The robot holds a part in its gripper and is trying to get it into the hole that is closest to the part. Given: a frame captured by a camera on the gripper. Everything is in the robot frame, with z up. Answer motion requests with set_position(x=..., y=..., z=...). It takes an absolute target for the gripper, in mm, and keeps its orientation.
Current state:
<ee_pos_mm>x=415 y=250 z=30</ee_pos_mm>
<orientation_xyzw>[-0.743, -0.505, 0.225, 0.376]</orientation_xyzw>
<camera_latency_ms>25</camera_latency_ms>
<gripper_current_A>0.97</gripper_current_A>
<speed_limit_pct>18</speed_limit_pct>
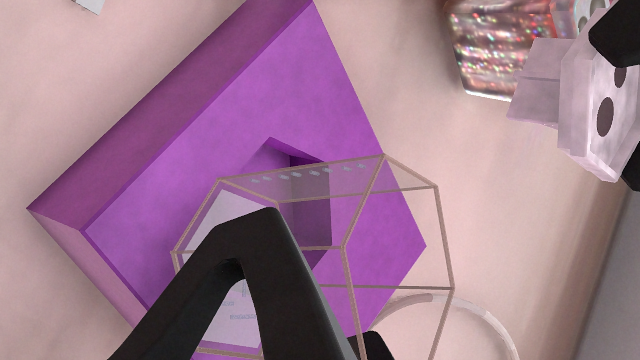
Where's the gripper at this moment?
x=415 y=250 z=30
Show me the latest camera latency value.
25 ms
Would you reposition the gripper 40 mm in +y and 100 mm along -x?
set_position(x=315, y=290, z=30)
